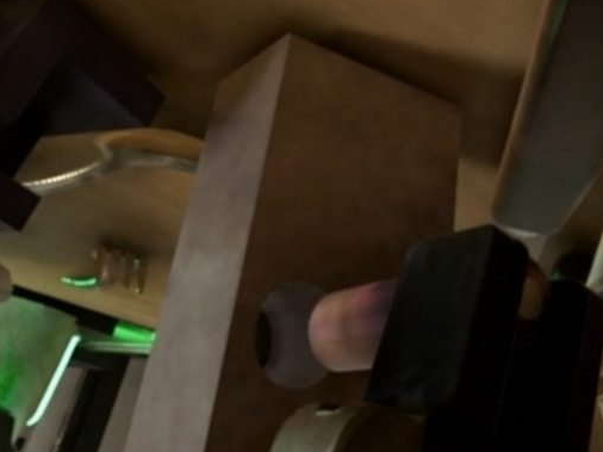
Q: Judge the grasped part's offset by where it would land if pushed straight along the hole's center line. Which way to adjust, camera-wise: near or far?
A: Near.

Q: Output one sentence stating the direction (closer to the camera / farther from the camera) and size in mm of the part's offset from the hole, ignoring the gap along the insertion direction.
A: The part is 2.2 mm farther from the camera.
